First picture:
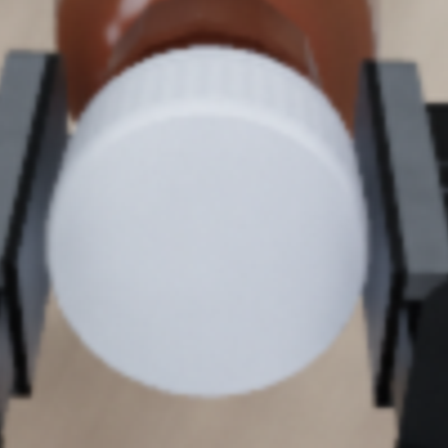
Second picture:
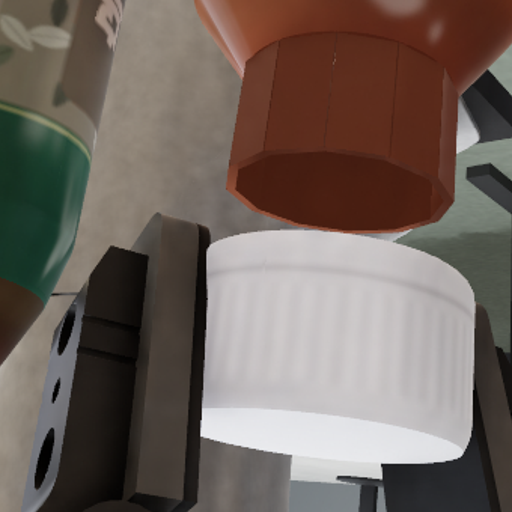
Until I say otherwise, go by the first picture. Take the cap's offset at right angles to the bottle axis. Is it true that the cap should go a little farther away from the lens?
No
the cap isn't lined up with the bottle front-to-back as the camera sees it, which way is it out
back, away from the camera
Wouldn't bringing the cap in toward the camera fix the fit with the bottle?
Yes
